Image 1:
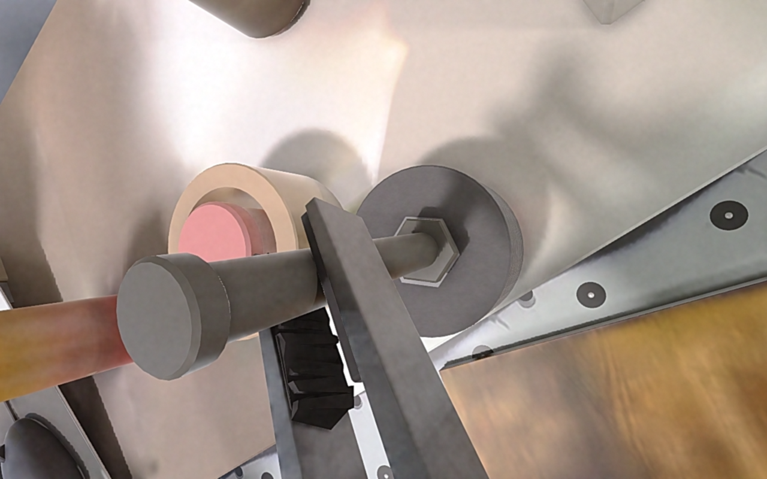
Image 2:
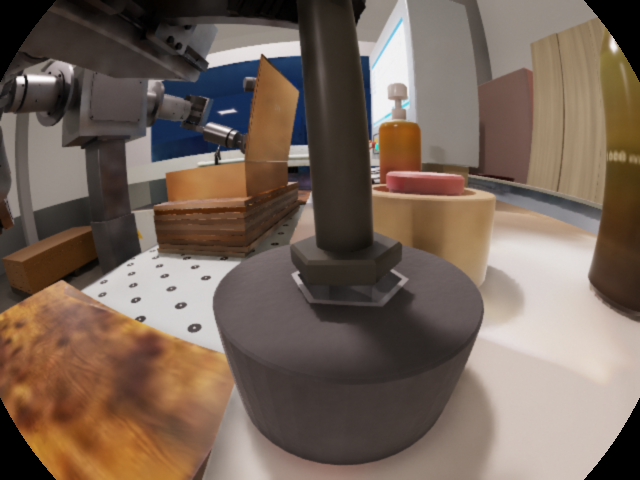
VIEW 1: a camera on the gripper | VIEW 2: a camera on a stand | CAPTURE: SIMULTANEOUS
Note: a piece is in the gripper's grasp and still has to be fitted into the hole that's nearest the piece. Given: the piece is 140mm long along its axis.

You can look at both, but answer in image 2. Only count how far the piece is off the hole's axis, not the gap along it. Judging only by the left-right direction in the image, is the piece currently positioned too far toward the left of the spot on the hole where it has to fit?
Yes
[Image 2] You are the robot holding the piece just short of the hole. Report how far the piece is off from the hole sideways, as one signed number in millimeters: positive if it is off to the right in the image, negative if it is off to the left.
-1.2 mm
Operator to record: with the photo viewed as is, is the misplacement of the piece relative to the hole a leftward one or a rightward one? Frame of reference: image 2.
Leftward
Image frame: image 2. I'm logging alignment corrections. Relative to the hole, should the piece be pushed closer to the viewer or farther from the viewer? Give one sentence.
It should be pushed farther from the viewer.
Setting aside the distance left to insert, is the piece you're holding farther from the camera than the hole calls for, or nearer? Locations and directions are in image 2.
Nearer
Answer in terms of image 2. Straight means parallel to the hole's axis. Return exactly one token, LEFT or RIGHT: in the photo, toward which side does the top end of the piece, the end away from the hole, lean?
LEFT
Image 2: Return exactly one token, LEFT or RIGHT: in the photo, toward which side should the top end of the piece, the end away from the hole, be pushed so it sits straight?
RIGHT
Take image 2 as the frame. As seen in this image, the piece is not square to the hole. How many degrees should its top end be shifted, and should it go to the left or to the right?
3 degrees, to the right
